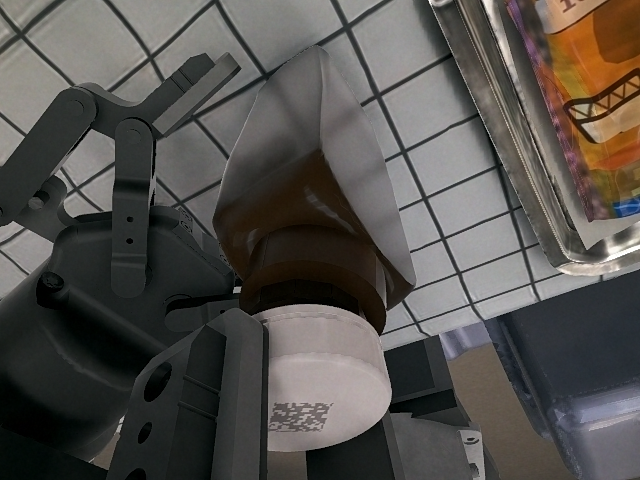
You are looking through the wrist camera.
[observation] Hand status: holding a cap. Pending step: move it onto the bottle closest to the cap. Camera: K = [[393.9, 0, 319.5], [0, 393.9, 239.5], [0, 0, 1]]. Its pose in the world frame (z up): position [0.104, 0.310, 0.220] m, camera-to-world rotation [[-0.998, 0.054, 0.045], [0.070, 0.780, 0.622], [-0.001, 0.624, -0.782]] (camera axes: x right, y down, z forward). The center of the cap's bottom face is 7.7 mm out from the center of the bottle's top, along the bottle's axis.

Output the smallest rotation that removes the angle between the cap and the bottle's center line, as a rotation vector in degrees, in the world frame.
[1, 6, 0]

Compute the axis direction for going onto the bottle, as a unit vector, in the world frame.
[0.00, 0.00, -1.00]

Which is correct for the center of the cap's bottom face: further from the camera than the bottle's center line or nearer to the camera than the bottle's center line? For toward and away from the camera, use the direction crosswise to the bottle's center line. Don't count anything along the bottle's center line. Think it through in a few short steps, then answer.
Leading end at (299, 359), bottle at (301, 338)
Gap along the axis ≈ 7.7 mm
Pushed straight on, it lands at (300, 333)
Its miss has a component of 5.9 px nearer to the camera
Scale that way ≈ 2.51 px/mm
Offset = 5.9 / 2.51 = 2.4 mm
Answer: Nearer

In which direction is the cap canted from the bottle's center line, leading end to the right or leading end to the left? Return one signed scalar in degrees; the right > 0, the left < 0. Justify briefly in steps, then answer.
Leading end at (299, 359)
10 mm back along its center line: (302, 399)
If it were straight, that would be at (297, 399)
The difference has a component of 5.0 px to the right
At about 4.68 px/mm, that's 5.0 / 4.68 = 1.1 mm
Its back end leans asin(1.1 / 10) = 6° that way, so its leading end points to the left
Answer: -6

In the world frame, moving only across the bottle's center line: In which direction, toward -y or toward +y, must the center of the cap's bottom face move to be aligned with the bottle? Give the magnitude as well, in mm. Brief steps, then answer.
Move to the right ≈ 0.3 mm, along [-0.99, 0.13, 0.00]
Move further from the camera ≈ 2.3 mm, along [0.13, 0.99, 0.00]
y: 0.3 × 0.13 + 2.3 × 0.99 = 2.3 mm
Answer: 2.3 mm +y

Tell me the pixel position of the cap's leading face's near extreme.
(302, 303)
